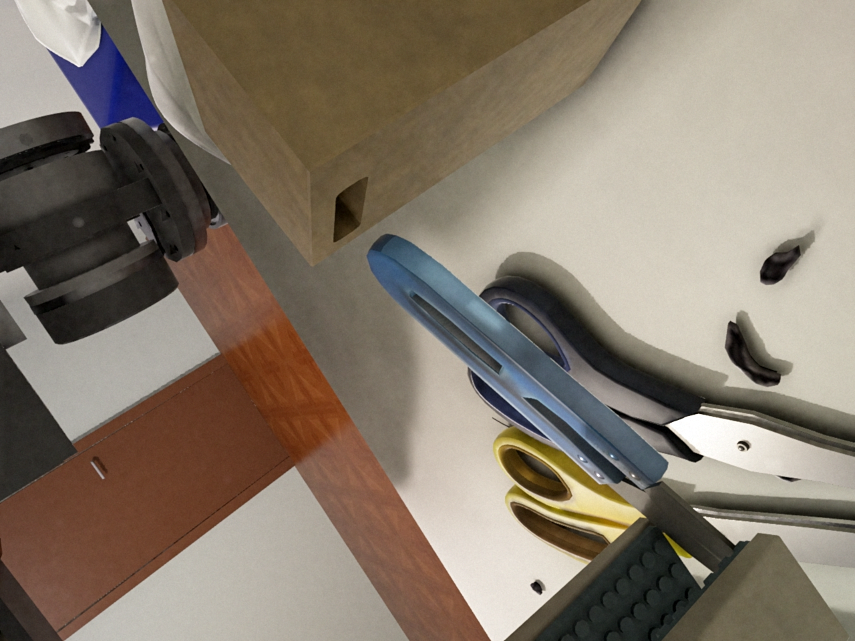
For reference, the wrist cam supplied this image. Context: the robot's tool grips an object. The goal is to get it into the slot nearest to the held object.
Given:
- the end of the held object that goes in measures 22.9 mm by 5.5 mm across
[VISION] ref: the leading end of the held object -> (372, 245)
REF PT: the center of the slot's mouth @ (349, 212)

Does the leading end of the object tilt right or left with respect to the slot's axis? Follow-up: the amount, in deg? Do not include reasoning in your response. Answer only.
10° left
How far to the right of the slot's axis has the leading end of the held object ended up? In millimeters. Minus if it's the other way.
-0.5
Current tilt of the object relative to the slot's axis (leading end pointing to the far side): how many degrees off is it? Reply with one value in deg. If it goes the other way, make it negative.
-2
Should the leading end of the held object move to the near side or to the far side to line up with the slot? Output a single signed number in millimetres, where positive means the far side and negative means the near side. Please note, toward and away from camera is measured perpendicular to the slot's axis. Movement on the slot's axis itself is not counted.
4.1
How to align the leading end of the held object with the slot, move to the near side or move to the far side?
far side
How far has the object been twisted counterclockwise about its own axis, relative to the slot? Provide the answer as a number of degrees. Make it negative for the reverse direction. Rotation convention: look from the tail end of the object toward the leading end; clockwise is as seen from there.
1
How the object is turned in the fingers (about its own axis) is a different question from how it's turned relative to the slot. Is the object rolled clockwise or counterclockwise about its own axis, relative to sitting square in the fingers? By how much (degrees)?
4° counterclockwise
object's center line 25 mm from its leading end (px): (465, 327)
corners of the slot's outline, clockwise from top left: (335, 194), (369, 173), (360, 226), (332, 244)
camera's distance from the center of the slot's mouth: 12.8 cm
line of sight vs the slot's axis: 72°
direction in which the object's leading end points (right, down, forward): [-0.75, -0.66, 0.05]
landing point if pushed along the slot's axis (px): (343, 209)
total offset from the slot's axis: 4.1 mm
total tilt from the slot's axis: 10°
